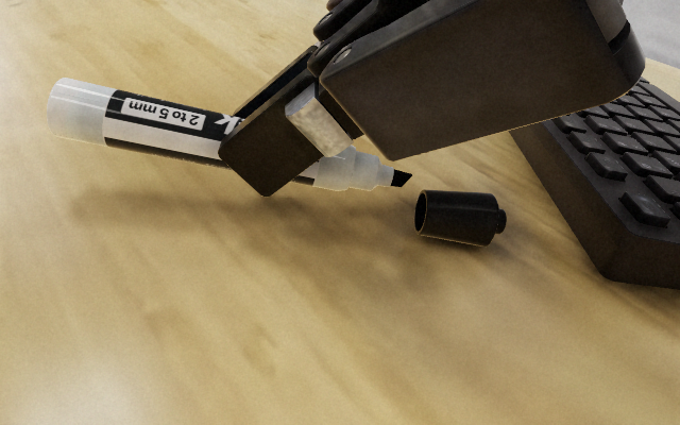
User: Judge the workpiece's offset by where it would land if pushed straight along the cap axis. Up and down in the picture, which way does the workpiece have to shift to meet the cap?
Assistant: Down
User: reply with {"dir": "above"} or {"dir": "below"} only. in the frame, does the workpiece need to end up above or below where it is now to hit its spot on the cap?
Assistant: {"dir": "below"}
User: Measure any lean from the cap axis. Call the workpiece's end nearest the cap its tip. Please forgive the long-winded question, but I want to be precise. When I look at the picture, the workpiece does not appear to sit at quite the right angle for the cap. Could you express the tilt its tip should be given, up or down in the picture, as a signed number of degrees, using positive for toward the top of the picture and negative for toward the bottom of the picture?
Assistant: +5°
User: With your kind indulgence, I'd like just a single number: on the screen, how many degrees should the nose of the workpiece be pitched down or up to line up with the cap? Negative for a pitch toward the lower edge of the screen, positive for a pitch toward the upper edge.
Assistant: +5°
